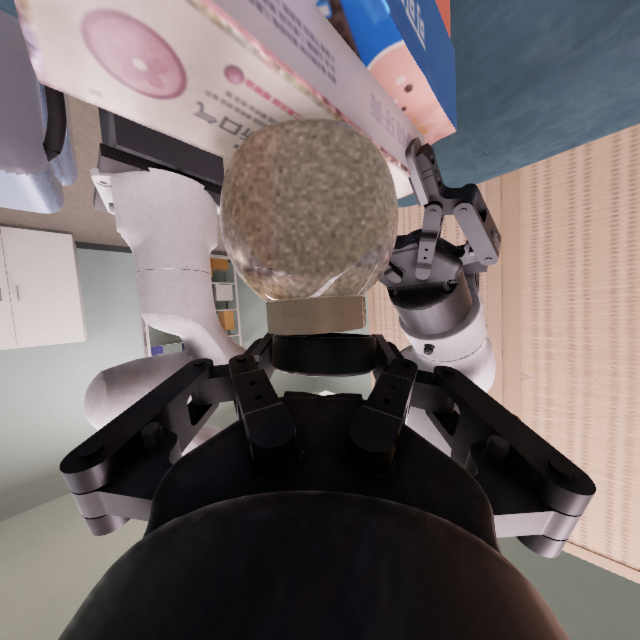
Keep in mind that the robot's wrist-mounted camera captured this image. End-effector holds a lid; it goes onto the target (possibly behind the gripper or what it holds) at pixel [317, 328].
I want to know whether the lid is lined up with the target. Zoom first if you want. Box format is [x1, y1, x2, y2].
[230, 250, 430, 450]
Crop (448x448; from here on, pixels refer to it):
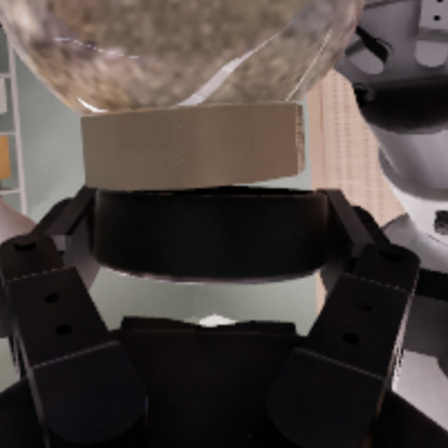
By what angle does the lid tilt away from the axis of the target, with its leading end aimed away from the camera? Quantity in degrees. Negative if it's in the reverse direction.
5
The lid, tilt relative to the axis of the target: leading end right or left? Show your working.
Leading end at (211, 189)
20 mm back along its center line: (209, 258)
If it were straight, that would be at (215, 256)
The difference has a component of 5.6 px left
At about 3.44 px/mm, that's 5.6 / 3.44 = 1.6 mm
Its tail end leans asin(1.6 / 20) = 5° that way, so its leading end points right
=> Right
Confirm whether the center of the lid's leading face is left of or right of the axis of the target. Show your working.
Leading end at (211, 189), target at (195, 175)
Gap along the axis ≈ 5.3 mm
Pushed straight on, it lands at (210, 170)
Its miss has a component of 15.1 px right
Scale that way ≈ 3.58 px/mm
Offset = 15.1 / 3.58 = 4.2 mm
=> Right
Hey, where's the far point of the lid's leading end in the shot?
(209, 184)
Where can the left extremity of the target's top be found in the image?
(86, 181)
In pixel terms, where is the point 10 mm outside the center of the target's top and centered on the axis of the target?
(197, 211)
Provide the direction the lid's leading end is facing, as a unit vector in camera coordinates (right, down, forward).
[0.02, -1.00, 0.02]
